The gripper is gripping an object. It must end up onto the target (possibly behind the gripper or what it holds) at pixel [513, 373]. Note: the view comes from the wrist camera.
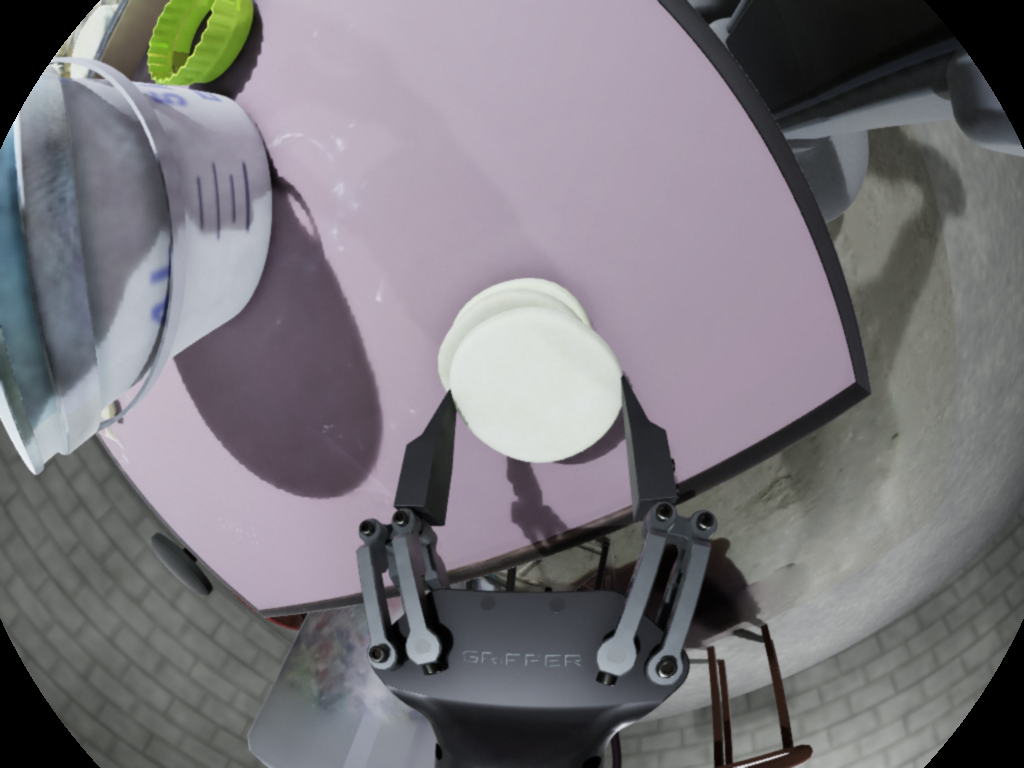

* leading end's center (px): (536, 386)
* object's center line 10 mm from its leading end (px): (535, 398)
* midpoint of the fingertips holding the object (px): (535, 378)
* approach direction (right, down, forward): [0.16, -0.45, 0.88]
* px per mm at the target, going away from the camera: 1.9
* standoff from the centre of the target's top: 8.6 mm
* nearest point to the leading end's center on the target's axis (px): (510, 382)
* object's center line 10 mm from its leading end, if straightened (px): (534, 397)
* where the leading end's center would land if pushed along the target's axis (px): (538, 377)
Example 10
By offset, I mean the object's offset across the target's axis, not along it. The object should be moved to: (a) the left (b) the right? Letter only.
a
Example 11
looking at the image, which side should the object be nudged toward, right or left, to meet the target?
left
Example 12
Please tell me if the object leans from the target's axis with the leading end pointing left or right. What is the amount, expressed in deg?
3.0 degrees left
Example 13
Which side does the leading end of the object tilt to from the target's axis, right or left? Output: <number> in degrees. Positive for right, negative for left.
-3.0
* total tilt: 3.3 degrees
